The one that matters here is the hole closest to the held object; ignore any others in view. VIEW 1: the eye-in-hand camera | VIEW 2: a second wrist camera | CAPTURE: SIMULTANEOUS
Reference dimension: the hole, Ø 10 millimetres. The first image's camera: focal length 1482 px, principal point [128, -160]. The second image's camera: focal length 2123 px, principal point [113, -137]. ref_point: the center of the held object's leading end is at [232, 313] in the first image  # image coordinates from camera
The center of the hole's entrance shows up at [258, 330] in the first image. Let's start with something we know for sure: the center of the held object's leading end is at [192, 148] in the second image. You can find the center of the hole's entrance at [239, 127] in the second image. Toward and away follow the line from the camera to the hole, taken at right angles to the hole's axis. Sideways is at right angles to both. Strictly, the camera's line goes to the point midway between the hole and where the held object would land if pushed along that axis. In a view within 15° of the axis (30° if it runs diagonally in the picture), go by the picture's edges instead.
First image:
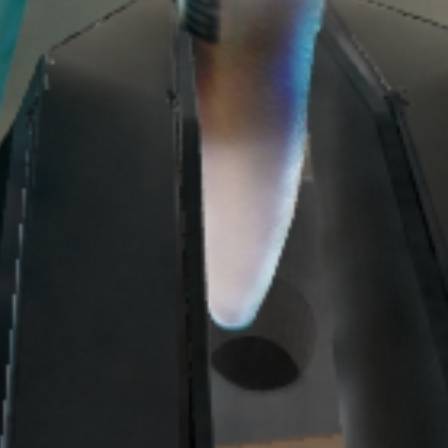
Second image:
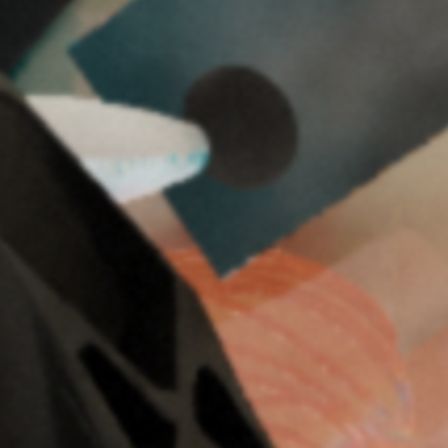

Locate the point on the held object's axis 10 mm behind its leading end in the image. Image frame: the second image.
[117, 153]
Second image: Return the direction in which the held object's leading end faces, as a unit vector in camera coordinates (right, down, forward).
[0.57, 0.08, 0.82]
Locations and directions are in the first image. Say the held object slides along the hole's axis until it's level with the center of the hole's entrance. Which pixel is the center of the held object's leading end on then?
[231, 326]
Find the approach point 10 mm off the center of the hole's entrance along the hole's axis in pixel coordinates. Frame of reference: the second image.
[179, 161]
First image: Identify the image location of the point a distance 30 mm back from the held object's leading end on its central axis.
[247, 90]
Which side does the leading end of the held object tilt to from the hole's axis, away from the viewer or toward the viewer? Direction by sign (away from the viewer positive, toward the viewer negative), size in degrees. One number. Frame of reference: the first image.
-13
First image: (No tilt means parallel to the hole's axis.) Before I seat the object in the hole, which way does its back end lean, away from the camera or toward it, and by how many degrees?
Away from the camera, by 13 degrees.
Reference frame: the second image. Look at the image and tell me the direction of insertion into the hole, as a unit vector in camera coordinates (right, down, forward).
[0.49, -0.14, 0.86]
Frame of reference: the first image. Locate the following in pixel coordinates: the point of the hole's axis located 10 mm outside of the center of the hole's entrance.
[262, 295]
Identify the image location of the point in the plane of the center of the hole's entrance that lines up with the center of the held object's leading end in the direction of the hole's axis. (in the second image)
[214, 136]
